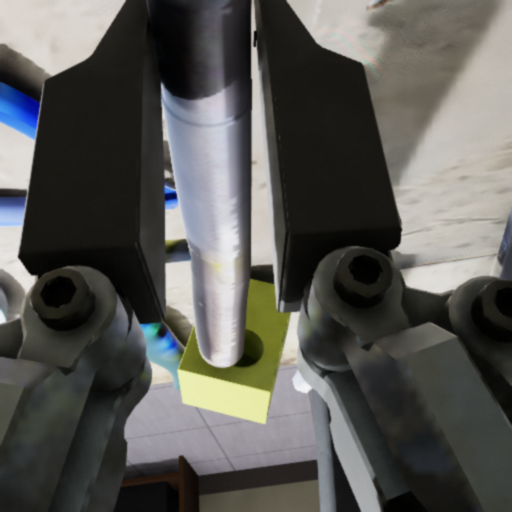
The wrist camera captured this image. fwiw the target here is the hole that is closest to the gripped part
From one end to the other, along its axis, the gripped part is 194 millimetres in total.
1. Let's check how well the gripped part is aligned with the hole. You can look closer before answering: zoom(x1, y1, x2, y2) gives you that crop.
zoom(100, 230, 340, 470)
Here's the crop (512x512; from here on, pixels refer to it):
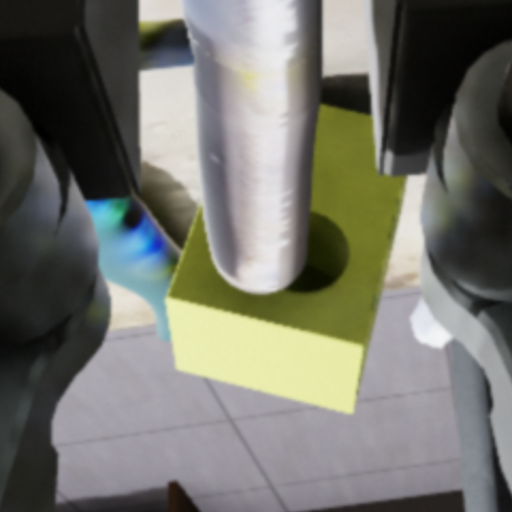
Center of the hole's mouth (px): (300, 249)
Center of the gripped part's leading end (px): (259, 249)
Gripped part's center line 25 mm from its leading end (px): (257, 200)
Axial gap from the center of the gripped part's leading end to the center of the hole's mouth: 17.5 mm
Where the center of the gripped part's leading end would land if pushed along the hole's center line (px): (260, 290)
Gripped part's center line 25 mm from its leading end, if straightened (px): (258, 180)
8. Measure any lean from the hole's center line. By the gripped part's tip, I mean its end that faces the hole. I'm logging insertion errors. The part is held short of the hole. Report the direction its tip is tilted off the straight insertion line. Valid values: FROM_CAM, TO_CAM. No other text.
FROM_CAM
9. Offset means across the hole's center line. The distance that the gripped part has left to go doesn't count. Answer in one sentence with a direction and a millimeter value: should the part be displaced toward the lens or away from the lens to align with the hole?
It should be displaced 9.4 mm away from the lens.
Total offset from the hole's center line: 12.5 mm
